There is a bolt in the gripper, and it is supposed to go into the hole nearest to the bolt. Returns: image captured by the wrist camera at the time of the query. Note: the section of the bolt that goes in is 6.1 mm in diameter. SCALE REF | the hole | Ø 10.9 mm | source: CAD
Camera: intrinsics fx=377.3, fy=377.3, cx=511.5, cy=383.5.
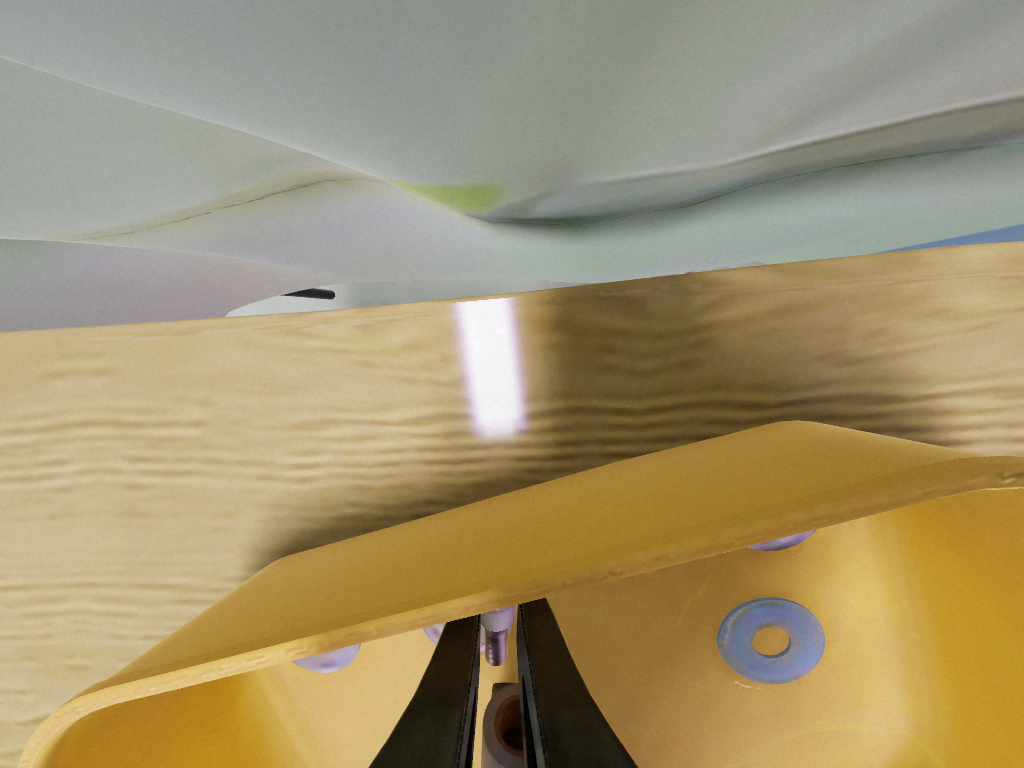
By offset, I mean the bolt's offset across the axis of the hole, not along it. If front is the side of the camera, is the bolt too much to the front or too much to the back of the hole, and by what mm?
Too much to the back, 9 mm.
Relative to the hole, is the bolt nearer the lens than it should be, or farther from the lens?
Farther
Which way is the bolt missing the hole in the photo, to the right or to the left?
It's missing it to the left.
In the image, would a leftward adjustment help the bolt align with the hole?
No
